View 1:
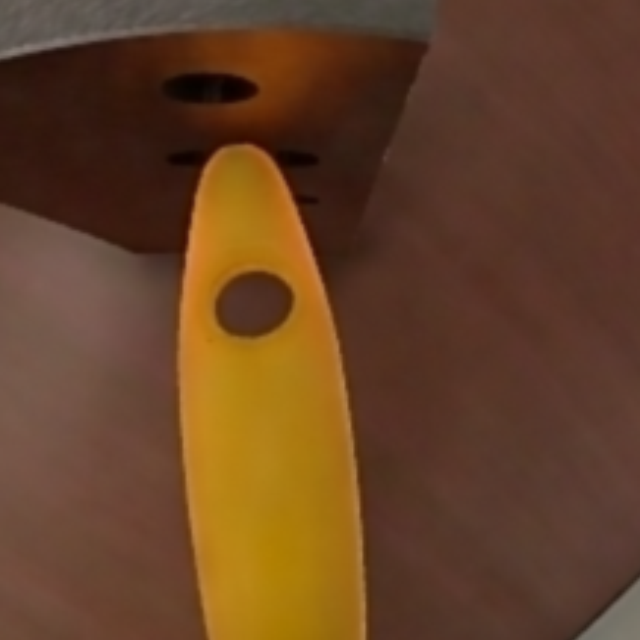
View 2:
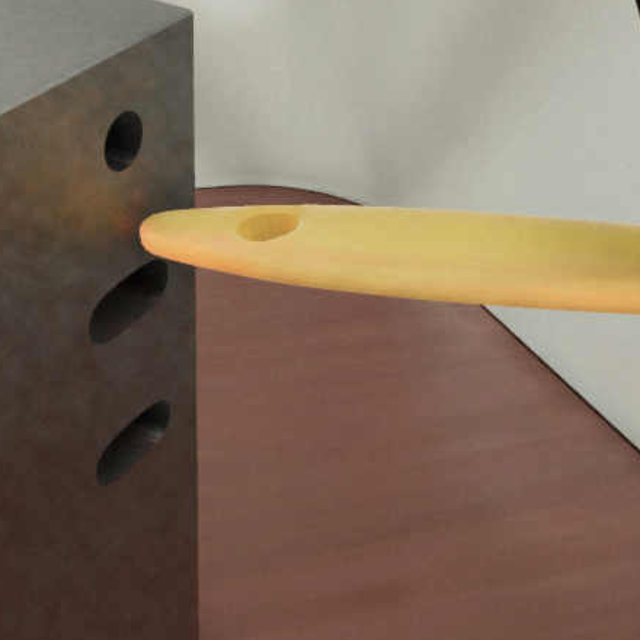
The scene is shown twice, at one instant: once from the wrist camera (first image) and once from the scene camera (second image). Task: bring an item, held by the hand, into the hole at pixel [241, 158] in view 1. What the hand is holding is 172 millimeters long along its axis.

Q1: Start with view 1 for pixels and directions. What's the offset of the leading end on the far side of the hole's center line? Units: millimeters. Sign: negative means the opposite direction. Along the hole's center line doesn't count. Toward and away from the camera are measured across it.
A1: -10.5

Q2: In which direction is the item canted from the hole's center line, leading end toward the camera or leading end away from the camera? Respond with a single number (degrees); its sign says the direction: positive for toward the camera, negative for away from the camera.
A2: -10
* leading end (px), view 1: (237, 147)
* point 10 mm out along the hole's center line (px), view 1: (235, 237)
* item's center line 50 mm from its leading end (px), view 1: (286, 630)
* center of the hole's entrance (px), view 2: (129, 300)
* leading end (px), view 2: (143, 231)
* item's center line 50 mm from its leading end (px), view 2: (527, 260)
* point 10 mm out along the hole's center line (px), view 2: (194, 323)
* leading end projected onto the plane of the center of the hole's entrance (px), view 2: (131, 227)
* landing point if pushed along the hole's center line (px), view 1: (238, 131)

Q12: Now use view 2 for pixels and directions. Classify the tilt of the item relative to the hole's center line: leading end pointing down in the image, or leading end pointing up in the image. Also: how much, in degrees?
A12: down, 13°

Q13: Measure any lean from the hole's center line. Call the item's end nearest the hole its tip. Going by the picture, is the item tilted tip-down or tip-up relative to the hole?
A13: tip-down
